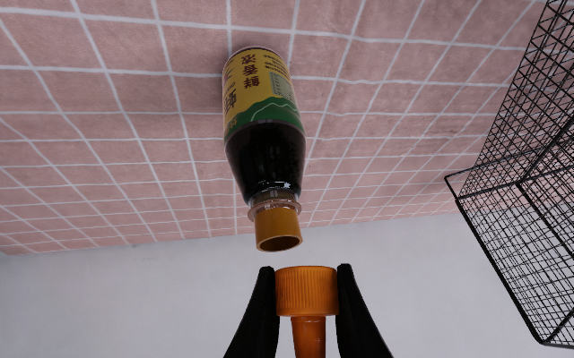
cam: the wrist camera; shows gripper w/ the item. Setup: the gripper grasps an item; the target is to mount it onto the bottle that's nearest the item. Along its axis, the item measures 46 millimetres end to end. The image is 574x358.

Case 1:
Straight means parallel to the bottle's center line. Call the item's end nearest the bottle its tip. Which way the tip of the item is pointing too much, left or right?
It points too much to the right.
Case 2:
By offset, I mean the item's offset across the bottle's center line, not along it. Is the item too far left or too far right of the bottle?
right
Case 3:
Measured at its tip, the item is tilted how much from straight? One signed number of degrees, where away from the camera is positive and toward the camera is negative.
-3°
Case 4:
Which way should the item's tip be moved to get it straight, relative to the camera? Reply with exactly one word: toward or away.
away
